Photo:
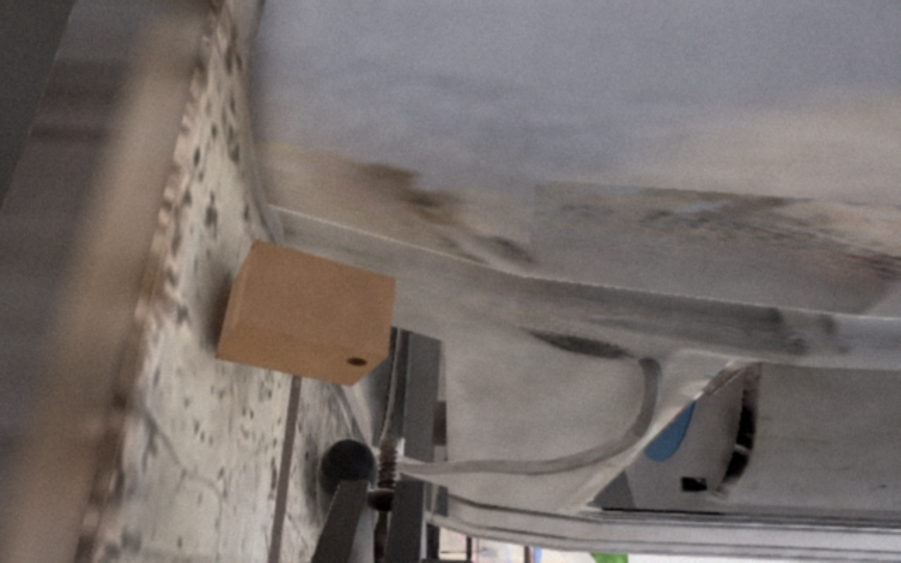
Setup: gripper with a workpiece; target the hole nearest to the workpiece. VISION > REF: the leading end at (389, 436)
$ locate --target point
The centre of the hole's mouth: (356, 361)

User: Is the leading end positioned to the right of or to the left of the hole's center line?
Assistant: right
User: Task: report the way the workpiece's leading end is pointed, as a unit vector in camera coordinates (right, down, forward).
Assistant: [0.02, -0.80, 0.60]
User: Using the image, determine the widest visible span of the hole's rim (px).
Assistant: 21
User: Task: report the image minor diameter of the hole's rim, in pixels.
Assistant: 8
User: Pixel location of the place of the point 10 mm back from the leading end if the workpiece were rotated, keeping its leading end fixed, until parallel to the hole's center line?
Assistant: (385, 479)
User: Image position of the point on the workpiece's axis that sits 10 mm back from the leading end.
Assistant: (386, 478)
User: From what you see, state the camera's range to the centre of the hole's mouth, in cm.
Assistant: 17.2 cm
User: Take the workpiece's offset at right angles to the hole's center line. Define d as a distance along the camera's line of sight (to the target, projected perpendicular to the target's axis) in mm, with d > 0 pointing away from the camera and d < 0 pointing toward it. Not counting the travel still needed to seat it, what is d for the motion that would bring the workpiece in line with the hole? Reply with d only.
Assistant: 1.9
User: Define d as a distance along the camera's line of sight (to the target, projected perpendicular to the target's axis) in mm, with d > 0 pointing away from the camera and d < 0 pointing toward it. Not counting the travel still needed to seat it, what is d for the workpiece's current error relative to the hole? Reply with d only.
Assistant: -1.9
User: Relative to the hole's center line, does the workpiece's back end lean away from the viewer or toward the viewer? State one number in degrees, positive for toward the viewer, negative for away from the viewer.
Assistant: 8
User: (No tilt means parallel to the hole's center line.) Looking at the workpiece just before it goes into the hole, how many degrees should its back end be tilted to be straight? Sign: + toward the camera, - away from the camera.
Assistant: -8°
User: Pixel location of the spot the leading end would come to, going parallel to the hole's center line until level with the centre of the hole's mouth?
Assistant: (396, 362)
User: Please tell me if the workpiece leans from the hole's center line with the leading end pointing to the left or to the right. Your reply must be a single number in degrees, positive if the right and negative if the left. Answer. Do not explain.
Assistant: 0
